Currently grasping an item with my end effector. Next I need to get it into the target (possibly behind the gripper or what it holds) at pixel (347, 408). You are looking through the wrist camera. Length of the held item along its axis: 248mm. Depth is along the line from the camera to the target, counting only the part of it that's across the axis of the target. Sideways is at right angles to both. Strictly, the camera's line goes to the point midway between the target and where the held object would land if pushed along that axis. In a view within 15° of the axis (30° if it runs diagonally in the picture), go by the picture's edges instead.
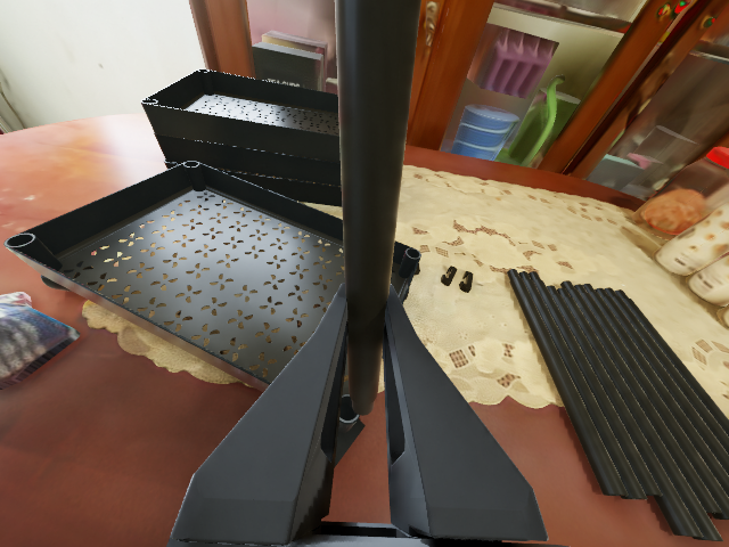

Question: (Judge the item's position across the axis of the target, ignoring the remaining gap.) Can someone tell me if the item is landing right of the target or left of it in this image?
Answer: It's landing right of it.

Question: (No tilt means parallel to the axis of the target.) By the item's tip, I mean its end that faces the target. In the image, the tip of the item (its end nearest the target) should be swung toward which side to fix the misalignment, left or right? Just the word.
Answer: left

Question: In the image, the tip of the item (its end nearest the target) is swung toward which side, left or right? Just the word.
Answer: right

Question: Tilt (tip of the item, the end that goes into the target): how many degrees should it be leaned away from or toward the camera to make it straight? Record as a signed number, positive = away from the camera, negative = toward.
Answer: 5°
